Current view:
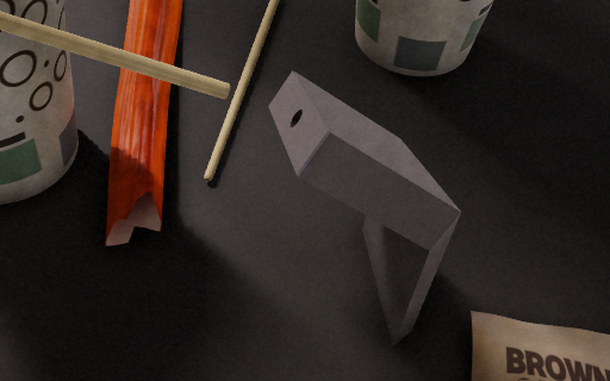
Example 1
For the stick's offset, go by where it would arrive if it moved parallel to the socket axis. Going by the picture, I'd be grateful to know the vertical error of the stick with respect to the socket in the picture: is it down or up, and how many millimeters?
Down, 3.5 mm

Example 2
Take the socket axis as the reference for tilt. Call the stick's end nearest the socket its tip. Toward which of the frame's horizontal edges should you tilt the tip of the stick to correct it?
Toward the bottom edge

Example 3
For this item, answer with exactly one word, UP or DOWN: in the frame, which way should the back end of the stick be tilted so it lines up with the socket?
UP

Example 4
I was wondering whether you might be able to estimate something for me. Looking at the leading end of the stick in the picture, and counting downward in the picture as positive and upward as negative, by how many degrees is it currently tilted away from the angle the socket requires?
-13.4°

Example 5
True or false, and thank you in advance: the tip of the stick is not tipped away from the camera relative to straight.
True
